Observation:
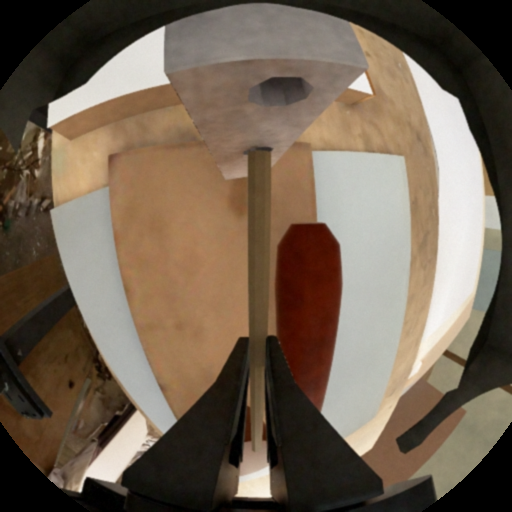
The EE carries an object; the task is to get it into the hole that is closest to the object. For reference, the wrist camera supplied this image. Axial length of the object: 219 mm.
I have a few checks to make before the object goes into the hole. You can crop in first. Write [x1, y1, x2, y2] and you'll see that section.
[210, 120, 310, 220]
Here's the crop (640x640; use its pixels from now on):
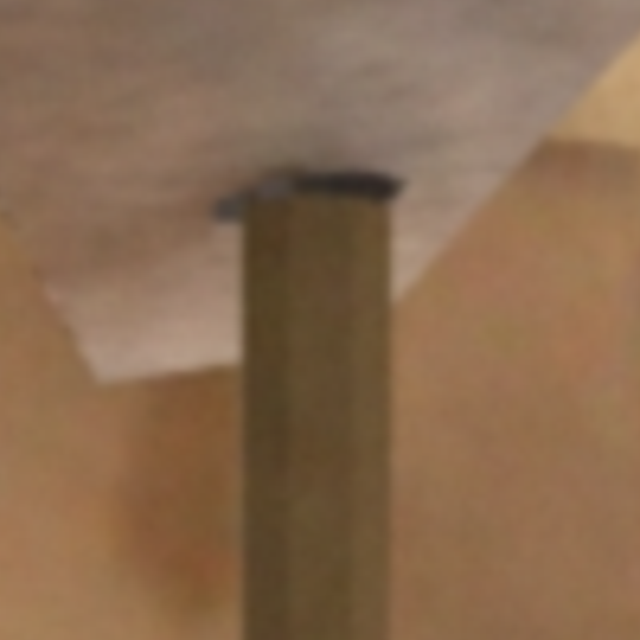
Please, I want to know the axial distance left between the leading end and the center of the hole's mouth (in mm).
2 mm
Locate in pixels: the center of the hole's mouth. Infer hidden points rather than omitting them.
[308, 199]
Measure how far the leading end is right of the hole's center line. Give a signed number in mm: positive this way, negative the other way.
0
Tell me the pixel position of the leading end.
[315, 210]
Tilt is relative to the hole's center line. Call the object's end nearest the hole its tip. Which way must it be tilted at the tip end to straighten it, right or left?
left
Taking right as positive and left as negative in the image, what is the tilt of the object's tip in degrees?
9°
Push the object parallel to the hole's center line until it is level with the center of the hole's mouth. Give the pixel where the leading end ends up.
[308, 171]
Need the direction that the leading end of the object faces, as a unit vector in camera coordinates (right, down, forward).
[0.00, -0.96, -0.28]
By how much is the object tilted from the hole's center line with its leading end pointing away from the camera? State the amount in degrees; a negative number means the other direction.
-1
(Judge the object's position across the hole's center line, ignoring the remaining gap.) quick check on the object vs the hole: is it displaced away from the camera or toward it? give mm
toward the camera, 7 mm
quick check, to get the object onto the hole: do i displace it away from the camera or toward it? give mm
away from the camera, 7 mm
